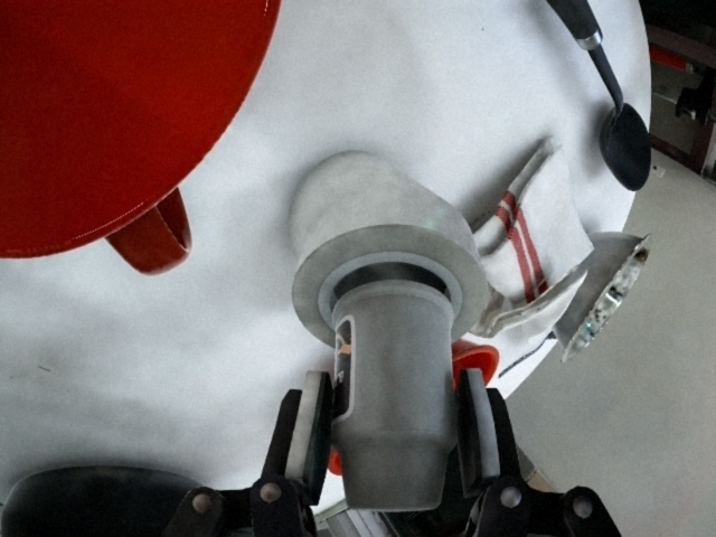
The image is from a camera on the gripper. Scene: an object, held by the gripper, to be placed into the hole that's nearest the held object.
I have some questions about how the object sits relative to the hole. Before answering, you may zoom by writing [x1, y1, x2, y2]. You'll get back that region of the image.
[210, 97, 650, 537]
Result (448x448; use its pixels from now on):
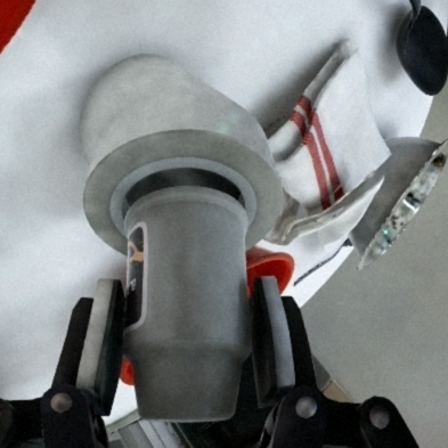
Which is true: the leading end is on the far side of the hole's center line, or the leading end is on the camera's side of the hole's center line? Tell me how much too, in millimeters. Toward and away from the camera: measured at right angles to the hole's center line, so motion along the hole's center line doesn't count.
far side, 2.6 mm
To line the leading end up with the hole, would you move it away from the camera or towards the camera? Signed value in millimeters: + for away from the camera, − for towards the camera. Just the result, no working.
-2.6
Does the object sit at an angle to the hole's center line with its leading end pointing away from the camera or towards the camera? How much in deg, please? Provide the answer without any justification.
towards, 5°
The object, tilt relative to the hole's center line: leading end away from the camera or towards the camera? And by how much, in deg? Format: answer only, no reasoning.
towards, 5°
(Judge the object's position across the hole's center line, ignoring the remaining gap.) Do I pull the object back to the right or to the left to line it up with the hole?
left
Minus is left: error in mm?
0.8 mm
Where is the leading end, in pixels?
[186, 222]
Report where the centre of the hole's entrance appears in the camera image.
[183, 213]
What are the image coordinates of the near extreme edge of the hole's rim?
[181, 166]
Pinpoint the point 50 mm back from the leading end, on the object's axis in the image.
[188, 355]
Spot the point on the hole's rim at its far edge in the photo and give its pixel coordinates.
[184, 250]
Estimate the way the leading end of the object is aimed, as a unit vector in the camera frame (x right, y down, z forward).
[0.04, -0.73, 0.68]
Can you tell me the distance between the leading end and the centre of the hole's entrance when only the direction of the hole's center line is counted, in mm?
2.2 mm
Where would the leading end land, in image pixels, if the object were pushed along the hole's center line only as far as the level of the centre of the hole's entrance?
[185, 218]
